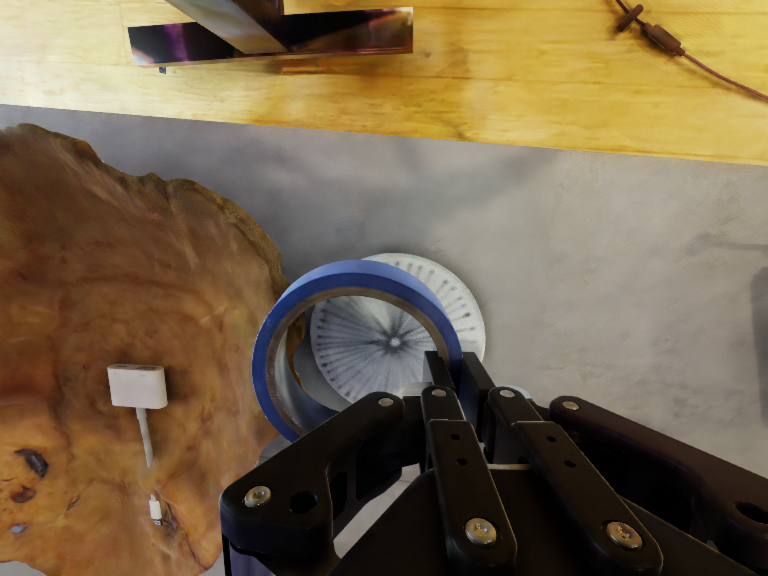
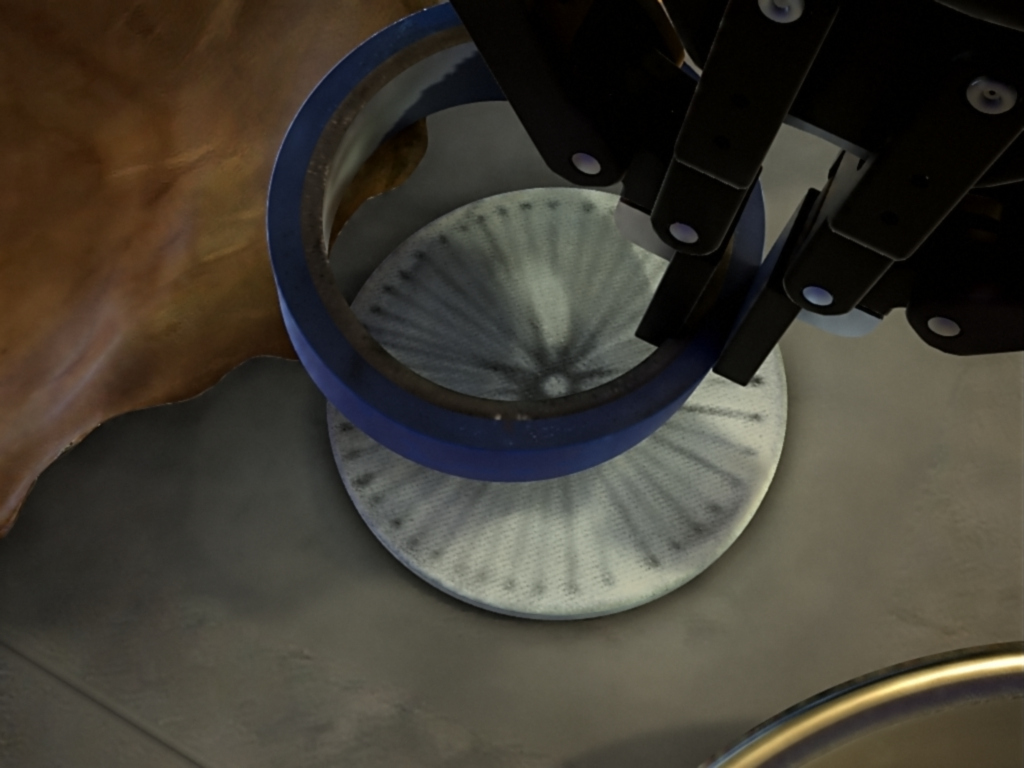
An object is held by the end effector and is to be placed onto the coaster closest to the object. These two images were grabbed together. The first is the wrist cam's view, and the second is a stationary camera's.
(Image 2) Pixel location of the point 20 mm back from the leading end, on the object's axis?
(516, 217)
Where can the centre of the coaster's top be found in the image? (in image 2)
(555, 384)
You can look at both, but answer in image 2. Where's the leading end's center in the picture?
(508, 260)
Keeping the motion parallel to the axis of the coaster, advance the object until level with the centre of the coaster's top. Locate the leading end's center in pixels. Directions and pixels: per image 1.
(370, 326)
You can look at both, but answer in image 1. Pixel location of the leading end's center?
(359, 351)
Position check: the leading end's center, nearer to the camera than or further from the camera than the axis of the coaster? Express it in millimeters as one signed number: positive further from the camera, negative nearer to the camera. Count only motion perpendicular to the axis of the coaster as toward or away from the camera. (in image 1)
-4.7
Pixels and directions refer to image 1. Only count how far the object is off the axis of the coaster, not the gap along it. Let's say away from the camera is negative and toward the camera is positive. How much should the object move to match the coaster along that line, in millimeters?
-4.7 mm
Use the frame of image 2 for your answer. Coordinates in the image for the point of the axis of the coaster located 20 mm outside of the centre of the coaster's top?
(555, 349)
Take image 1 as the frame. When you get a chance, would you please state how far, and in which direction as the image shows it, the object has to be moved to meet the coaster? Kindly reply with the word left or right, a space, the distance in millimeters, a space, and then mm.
right 16.5 mm
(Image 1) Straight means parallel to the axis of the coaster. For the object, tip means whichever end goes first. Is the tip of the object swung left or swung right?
It's swung left.
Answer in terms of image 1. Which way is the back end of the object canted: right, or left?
It's canted right.
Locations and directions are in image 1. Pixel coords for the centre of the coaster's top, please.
(394, 341)
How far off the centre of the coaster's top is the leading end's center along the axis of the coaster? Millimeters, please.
33.4 mm
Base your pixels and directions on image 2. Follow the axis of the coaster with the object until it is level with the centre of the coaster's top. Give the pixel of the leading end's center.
(513, 328)
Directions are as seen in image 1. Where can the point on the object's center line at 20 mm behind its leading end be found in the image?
(357, 372)
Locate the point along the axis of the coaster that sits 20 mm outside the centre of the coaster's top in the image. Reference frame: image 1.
(391, 357)
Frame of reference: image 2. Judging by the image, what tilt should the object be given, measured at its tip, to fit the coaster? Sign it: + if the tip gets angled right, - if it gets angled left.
6°
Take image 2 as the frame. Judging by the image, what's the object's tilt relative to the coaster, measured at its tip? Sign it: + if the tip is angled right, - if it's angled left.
-6°
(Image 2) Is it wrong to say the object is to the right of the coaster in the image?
Yes
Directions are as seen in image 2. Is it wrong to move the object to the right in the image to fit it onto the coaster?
No
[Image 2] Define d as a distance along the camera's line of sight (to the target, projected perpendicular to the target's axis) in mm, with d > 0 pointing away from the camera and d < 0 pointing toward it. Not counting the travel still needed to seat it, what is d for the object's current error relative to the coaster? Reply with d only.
14.6
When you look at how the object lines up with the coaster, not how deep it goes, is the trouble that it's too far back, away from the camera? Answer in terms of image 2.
Yes
